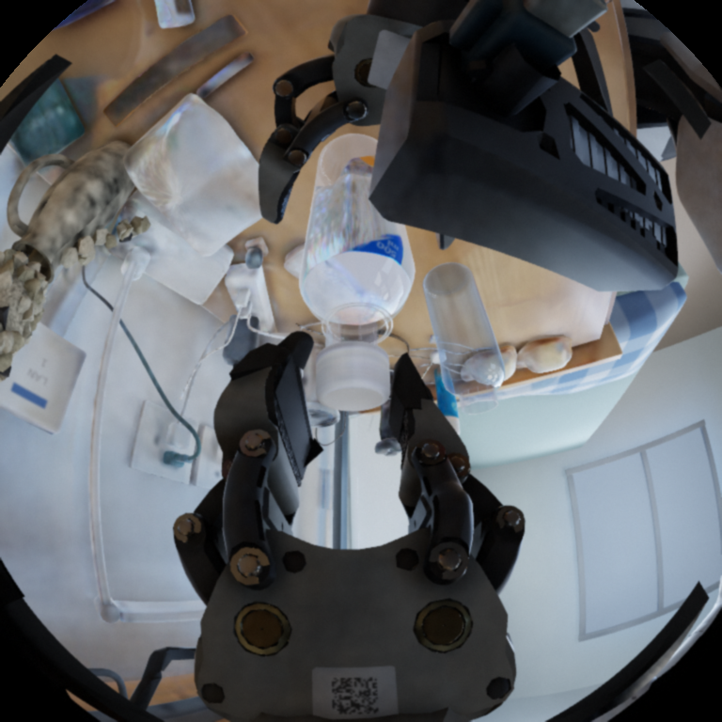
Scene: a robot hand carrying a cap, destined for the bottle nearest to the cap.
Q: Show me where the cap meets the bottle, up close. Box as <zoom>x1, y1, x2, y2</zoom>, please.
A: <zoom>280, 280, 410, 410</zoom>
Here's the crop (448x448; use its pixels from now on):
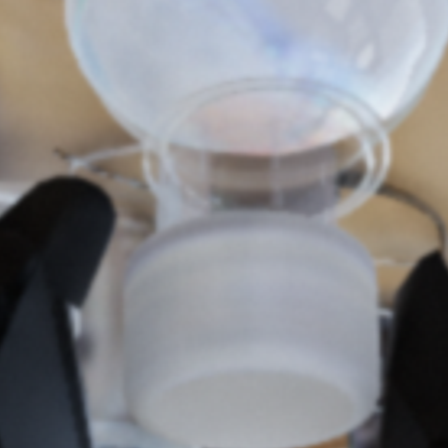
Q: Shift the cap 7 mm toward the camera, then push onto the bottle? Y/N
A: No. That move goes the wrong way. Move the cap 7 mm away from the camera. Then guide it straight on.
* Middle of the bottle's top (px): [249, 256]
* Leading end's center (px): [250, 277]
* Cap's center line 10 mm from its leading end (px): [251, 353]
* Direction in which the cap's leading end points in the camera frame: [-0.03, -0.87, 0.49]
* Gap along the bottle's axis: 7 mm
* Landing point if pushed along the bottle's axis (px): [249, 225]
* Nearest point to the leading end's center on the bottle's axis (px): [250, 306]
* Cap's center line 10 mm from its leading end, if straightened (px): [251, 352]
